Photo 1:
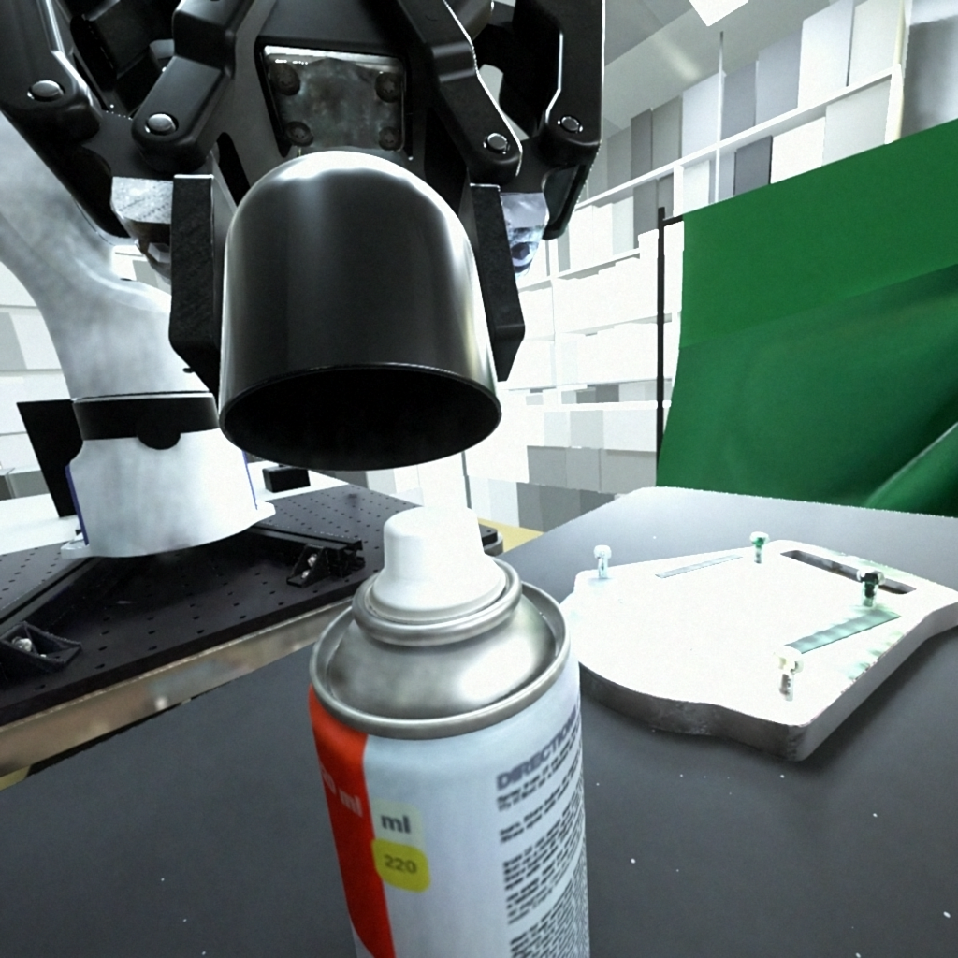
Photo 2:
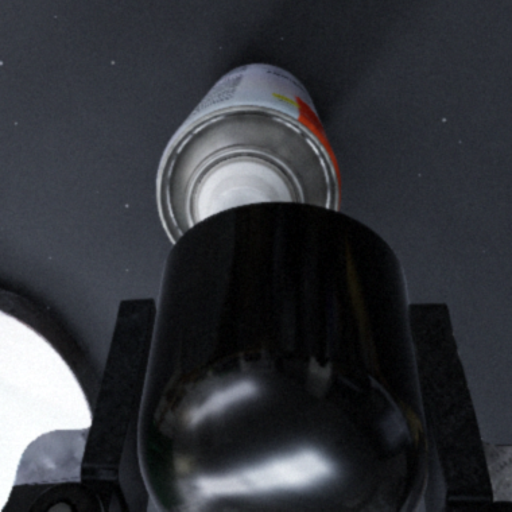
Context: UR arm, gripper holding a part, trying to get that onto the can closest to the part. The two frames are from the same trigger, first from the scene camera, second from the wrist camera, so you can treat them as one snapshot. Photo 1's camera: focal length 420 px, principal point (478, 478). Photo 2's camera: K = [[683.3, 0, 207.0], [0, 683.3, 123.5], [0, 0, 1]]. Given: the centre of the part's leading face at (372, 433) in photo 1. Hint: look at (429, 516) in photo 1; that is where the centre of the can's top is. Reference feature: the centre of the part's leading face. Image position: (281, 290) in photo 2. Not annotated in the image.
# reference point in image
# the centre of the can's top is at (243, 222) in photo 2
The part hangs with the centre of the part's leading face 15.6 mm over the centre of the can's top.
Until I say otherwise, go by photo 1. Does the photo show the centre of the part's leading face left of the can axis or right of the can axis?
Left
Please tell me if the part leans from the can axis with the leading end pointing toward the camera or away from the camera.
Toward
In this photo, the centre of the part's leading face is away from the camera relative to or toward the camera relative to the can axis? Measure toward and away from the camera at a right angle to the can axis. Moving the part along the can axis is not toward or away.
Away
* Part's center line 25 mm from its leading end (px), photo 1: (364, 325)
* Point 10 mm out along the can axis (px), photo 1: (423, 464)
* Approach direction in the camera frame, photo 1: [0.08, 0.97, 0.21]
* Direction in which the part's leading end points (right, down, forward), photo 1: [0.13, 0.96, -0.24]
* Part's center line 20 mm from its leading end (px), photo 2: (280, 370)
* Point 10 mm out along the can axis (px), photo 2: (241, 235)
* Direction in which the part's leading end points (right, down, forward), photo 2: [0.10, -0.58, 0.81]
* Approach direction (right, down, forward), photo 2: [0.10, -0.16, 0.98]
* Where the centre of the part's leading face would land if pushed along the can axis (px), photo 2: (281, 265)
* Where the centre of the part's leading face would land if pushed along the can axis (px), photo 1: (383, 508)
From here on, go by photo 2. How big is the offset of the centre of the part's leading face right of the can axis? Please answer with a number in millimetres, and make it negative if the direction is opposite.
9.7
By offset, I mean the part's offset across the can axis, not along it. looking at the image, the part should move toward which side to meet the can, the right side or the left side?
the left side
